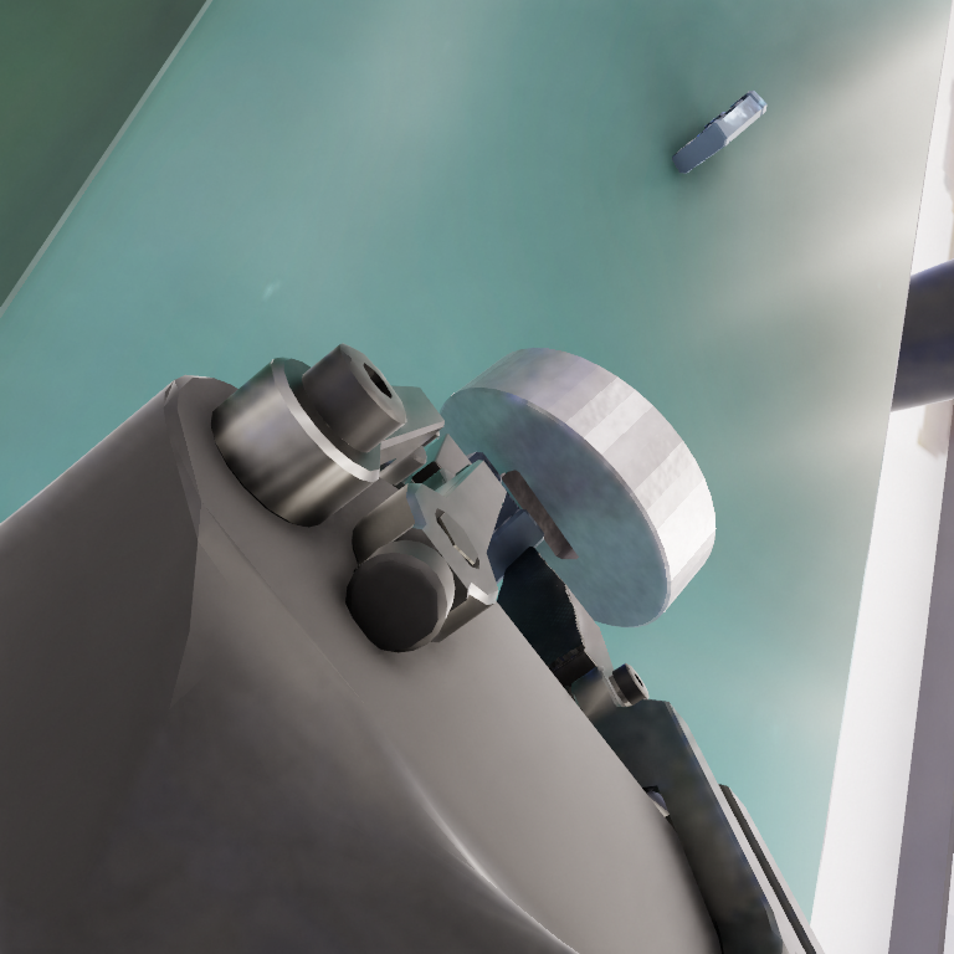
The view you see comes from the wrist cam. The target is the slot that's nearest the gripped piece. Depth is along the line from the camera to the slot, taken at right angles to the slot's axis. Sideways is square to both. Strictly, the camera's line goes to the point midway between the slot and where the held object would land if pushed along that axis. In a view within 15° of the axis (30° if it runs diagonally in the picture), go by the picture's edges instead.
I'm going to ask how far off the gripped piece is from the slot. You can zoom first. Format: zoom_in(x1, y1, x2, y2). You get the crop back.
zoom_in(390, 300, 660, 570)
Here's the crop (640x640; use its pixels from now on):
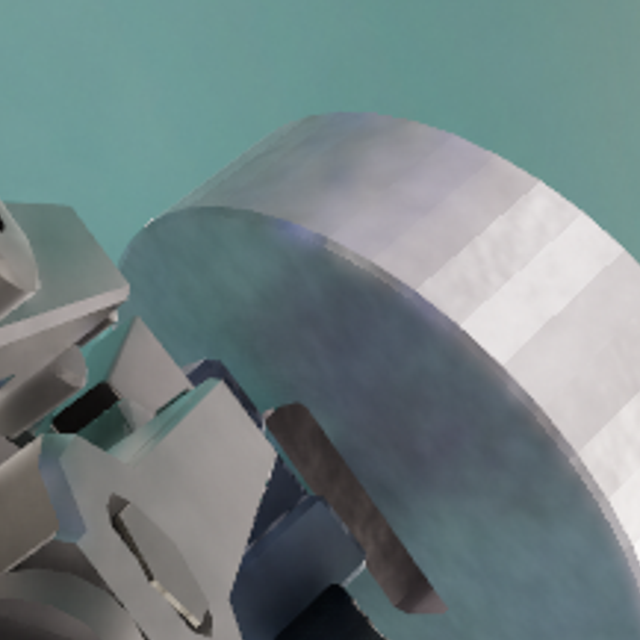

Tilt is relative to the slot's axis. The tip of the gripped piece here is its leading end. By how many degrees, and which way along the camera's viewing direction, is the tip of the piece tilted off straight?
7° toward the camera

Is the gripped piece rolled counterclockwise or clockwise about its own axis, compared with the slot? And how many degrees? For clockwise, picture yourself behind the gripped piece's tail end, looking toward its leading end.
counterclockwise, 1 deg

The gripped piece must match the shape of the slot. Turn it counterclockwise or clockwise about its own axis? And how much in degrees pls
clockwise, 1 deg
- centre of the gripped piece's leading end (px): [280, 459]
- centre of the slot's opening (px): [353, 512]
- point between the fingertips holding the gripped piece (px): [235, 505]
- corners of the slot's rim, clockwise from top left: [256, 412], [302, 400], [451, 613], [399, 614]
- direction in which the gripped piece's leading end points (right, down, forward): [0.72, -0.62, 0.31]
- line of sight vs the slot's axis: 63 deg
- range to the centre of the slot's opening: 17.1 cm
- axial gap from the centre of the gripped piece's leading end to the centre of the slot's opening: 4.0 mm
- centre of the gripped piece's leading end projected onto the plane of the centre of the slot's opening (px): [303, 438]
